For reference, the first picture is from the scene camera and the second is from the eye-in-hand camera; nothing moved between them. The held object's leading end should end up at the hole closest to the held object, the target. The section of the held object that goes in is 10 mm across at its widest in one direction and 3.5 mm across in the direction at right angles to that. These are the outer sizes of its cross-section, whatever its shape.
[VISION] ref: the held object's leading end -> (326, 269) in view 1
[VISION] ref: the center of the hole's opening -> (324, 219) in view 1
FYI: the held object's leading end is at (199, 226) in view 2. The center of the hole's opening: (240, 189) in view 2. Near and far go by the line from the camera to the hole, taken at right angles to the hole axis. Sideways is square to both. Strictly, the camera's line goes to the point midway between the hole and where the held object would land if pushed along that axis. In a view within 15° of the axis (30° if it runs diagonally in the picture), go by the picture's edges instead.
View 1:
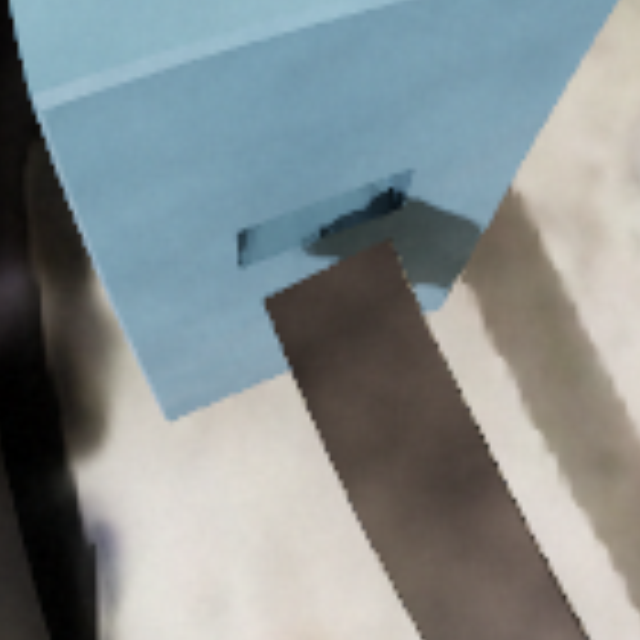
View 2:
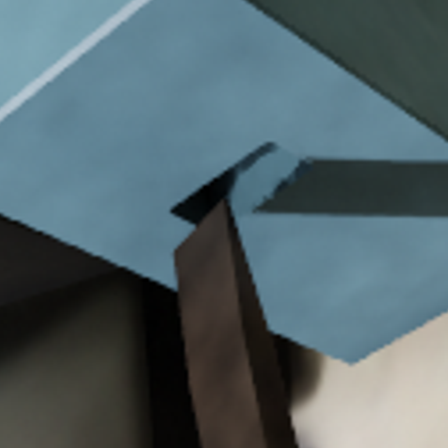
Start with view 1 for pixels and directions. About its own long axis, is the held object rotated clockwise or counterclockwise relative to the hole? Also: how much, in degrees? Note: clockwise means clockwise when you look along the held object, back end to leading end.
16 deg counterclockwise
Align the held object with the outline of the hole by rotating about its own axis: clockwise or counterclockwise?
clockwise
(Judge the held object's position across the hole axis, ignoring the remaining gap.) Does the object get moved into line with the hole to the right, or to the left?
right
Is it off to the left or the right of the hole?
left
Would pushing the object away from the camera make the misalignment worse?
No
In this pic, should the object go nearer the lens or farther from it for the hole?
Farther
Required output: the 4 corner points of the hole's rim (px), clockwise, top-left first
(236, 231), (416, 167), (402, 208), (238, 269)
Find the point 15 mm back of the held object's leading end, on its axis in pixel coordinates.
(418, 470)
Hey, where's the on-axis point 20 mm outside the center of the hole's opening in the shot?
(437, 462)
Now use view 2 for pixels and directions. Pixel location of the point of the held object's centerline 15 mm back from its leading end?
(228, 353)
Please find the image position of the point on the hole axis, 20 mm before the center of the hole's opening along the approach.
(280, 352)
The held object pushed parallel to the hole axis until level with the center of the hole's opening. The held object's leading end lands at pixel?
(190, 184)
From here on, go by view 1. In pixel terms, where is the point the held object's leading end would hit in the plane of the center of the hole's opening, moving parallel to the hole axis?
(297, 201)
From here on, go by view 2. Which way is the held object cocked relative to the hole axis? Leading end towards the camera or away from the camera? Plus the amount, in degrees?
1 deg towards
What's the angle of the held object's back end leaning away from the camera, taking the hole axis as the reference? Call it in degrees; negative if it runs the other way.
1
